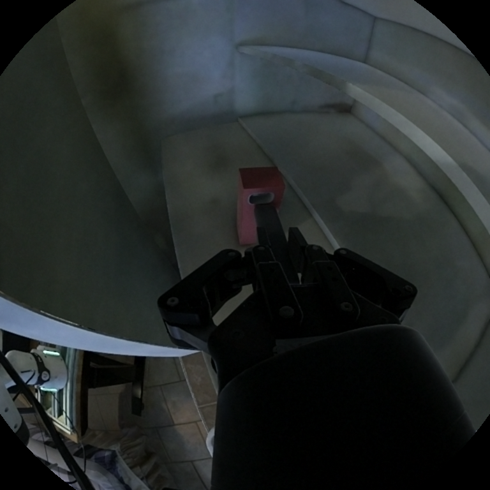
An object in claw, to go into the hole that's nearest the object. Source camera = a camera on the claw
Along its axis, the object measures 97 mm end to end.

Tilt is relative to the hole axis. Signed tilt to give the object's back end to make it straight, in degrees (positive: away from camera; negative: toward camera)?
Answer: +11°
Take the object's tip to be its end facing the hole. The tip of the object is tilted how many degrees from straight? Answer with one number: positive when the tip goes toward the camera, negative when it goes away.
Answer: -11°
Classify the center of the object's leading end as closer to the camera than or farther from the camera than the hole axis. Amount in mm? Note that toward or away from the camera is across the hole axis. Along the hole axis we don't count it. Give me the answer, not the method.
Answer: Farther, 14 mm
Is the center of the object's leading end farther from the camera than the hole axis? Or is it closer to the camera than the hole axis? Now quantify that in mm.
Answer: Farther, 14 mm
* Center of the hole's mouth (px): (261, 198)
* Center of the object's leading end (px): (264, 208)
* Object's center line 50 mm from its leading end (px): (274, 244)
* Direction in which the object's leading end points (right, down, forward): [-0.11, -0.75, 0.65]
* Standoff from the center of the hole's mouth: 3 mm
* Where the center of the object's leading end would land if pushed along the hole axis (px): (263, 206)
